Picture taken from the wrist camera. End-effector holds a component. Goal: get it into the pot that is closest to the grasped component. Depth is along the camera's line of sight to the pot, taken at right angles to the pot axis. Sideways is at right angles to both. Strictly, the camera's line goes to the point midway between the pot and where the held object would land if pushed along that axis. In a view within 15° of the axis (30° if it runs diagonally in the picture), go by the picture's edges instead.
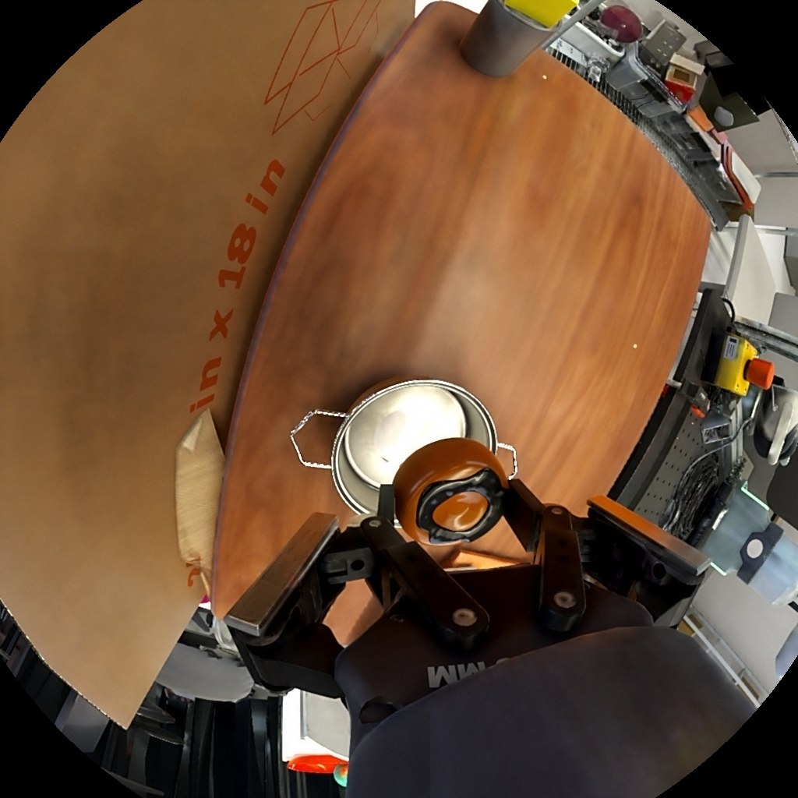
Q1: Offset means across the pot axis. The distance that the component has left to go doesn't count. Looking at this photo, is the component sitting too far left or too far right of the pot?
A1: It's sitting too far right.
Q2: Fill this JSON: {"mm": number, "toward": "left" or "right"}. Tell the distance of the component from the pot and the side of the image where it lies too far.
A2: {"mm": 9, "toward": "right"}
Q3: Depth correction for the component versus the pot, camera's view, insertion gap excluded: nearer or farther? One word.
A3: nearer
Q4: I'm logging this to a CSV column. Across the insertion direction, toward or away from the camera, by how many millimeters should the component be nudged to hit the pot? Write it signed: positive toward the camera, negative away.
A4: 8
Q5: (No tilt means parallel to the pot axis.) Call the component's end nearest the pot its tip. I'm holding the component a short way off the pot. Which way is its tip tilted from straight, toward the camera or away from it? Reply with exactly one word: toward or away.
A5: toward
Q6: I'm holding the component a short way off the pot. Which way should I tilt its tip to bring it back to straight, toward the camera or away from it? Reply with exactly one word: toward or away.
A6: away
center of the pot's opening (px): (418, 463)
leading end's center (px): (443, 481)
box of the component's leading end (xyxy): [391, 435, 492, 518]
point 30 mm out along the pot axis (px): (431, 493)
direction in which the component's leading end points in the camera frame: [-0.18, -0.40, 0.90]
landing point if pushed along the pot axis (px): (436, 466)
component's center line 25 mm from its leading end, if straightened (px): (458, 509)
